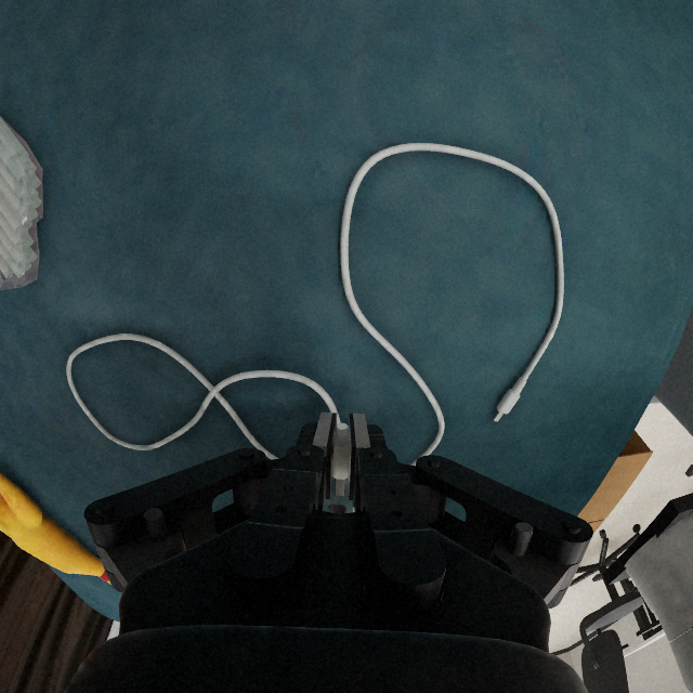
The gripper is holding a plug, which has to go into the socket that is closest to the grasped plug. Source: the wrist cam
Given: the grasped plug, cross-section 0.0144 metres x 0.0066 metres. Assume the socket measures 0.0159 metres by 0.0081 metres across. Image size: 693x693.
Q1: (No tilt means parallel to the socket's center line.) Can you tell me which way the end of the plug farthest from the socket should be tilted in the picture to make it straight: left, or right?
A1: Right

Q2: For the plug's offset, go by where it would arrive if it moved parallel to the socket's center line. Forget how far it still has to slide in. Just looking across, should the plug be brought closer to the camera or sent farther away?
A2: closer
